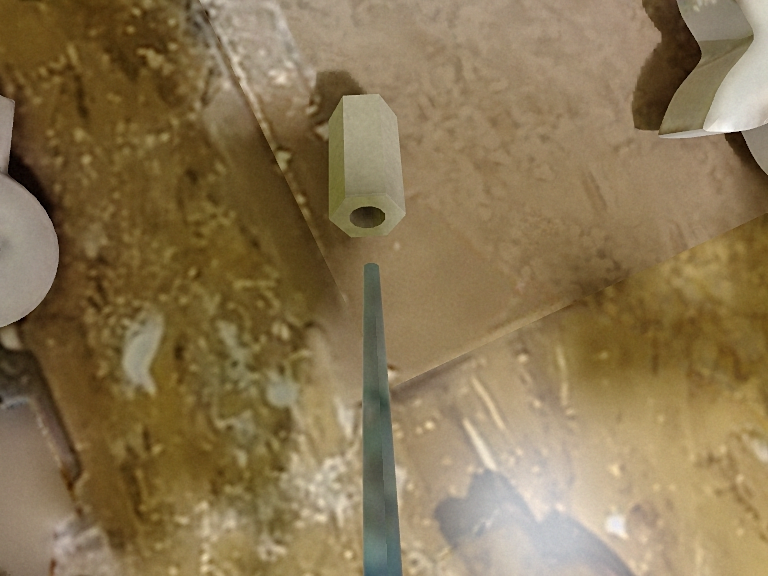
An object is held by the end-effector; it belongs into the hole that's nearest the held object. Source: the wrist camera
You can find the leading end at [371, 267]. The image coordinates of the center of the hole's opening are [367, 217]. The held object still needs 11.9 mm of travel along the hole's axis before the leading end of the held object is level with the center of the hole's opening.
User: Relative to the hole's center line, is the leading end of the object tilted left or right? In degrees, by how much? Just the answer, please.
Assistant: 0 deg
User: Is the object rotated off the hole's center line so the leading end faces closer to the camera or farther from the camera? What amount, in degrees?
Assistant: 2 deg farther
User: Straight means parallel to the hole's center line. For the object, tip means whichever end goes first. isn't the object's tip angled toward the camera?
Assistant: no
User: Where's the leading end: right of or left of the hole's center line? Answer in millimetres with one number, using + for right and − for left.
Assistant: 0
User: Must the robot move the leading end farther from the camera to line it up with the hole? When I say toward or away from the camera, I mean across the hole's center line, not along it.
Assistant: no
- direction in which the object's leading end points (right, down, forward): [-0.05, -0.85, 0.52]
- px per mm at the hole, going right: 4.5
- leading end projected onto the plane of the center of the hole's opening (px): [368, 222]
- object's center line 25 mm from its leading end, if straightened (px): [376, 378]
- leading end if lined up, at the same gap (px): [369, 262]
